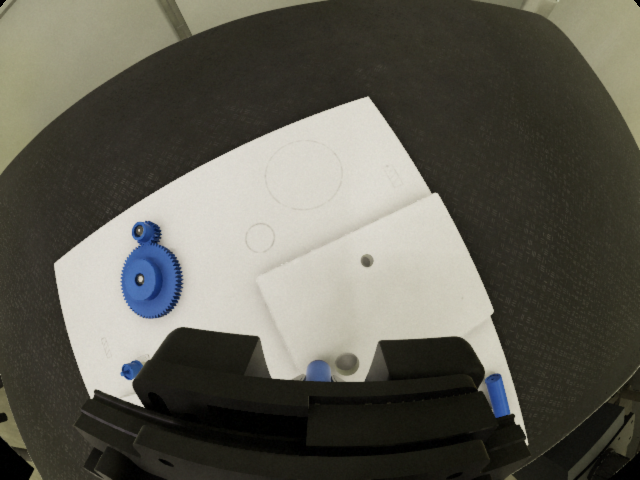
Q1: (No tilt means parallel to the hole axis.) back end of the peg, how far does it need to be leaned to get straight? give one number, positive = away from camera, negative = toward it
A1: -7°
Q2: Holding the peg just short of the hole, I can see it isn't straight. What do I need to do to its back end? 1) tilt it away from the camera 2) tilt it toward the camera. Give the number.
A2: 2
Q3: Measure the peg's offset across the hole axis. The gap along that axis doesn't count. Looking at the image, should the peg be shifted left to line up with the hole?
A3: No
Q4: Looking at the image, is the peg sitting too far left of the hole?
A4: Yes
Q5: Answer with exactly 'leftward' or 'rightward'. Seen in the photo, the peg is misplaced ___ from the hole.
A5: leftward
